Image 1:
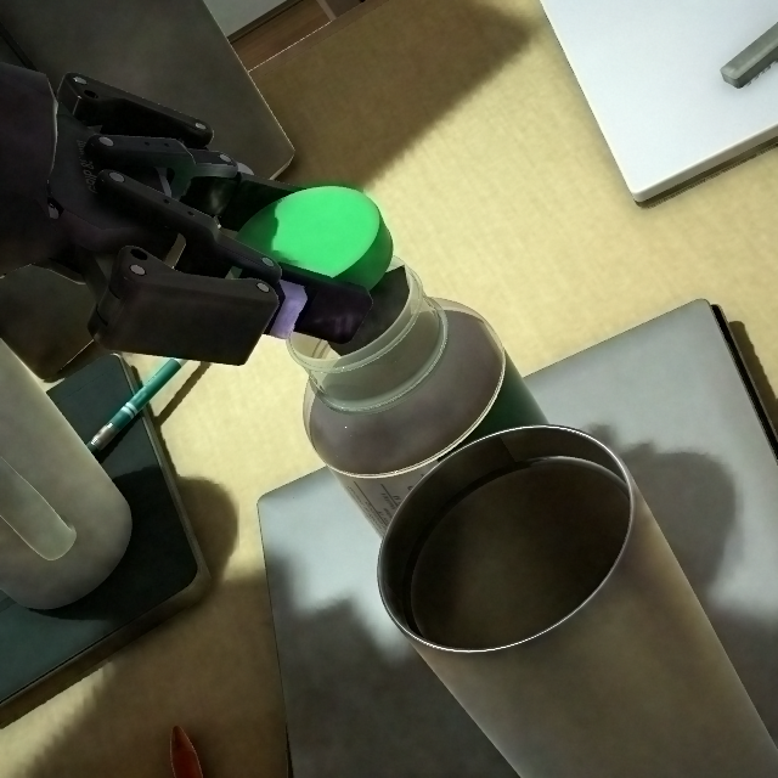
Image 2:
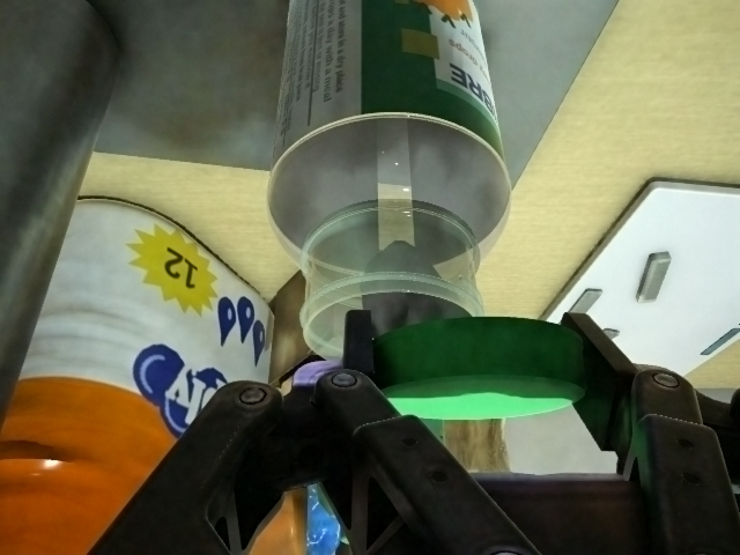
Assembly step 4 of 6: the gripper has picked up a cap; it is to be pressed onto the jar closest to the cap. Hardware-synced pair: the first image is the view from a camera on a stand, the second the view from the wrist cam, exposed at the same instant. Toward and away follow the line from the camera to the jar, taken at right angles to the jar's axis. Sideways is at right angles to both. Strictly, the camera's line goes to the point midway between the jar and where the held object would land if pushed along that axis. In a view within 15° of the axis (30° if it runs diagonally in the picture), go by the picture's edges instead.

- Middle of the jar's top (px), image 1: (347, 305)
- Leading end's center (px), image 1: (315, 265)
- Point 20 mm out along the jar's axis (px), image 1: (322, 268)
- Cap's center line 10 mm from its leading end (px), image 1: (306, 244)
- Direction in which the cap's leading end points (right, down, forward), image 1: [0.28, 0.70, 0.66]
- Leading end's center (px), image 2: (470, 352)
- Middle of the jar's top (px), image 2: (392, 336)
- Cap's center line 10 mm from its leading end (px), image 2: (473, 387)
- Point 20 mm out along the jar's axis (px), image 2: (394, 402)
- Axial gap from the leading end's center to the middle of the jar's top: 6.7 mm
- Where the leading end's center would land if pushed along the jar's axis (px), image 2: (468, 330)
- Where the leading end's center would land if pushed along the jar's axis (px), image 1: (323, 277)
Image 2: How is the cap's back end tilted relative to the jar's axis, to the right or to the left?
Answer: Left
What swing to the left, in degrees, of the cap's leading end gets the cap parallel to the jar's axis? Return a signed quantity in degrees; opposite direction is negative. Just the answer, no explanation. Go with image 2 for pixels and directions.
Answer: 2
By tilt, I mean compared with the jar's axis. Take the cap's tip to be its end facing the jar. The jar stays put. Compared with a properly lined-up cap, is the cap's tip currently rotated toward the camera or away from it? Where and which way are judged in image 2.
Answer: The tip is rotated 9° toward the camera.
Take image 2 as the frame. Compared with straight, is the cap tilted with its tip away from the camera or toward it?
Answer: It's tilted with its tip toward the camera.
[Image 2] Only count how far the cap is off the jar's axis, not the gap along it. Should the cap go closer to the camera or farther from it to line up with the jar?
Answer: Farther
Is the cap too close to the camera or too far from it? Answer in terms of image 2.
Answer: Too close
